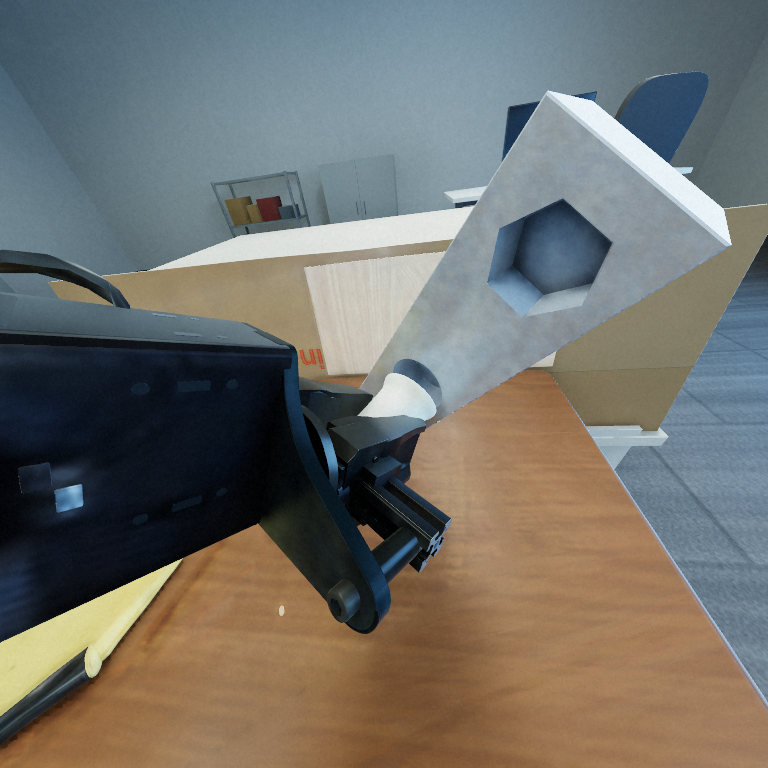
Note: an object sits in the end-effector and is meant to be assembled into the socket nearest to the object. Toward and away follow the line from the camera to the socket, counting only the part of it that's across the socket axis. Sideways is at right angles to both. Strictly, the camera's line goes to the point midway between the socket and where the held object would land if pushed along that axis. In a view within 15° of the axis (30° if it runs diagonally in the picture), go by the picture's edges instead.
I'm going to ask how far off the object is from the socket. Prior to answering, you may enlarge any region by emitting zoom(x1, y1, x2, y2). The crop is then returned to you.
zoom(380, 350, 490, 460)
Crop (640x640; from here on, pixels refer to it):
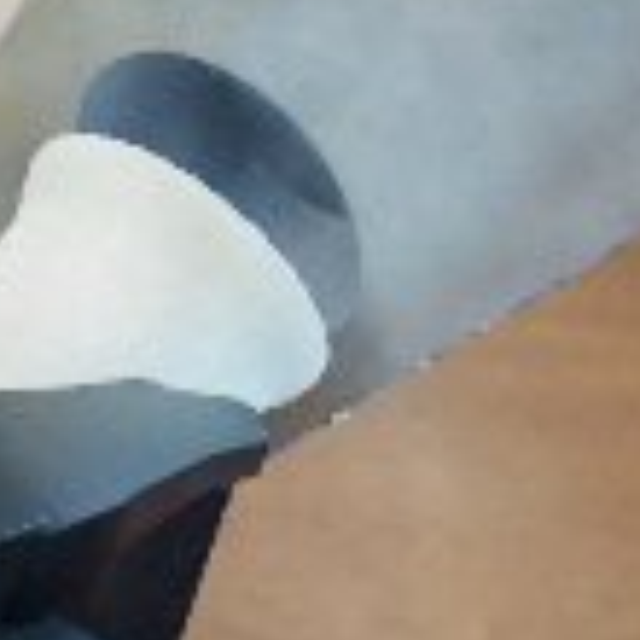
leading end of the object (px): (176,264)

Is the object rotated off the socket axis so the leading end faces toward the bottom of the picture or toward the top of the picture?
up
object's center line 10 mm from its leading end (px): (105,350)
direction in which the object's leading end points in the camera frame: [0.62, -0.69, 0.38]

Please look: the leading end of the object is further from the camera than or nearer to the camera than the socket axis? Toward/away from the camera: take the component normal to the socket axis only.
nearer

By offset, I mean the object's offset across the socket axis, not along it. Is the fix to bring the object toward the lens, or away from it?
Away from the lens, 3.7 mm.
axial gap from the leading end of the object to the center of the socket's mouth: 9.8 mm
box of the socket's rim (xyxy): [77, 52, 360, 346]
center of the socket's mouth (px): (210,204)
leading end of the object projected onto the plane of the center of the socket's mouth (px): (243,203)
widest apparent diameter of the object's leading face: 357 px
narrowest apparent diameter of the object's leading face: 146 px

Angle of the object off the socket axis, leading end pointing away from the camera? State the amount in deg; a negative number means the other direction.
-11

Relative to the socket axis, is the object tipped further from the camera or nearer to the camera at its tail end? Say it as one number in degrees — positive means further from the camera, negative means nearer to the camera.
+11
